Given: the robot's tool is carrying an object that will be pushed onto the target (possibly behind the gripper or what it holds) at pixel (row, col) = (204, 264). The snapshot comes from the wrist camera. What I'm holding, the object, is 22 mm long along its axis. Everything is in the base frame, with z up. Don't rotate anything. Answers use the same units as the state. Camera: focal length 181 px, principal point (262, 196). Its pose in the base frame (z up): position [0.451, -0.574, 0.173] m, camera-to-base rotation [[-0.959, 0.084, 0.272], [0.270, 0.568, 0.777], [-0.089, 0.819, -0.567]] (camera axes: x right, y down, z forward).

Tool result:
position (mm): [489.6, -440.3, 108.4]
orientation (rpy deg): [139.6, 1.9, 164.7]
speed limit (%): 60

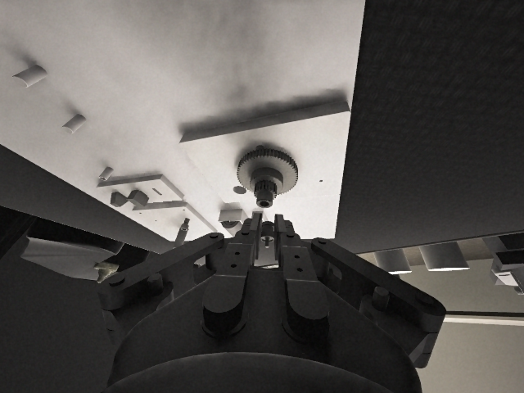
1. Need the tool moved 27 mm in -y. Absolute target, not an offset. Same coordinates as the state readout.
[489.6, -467.3, 108.4]
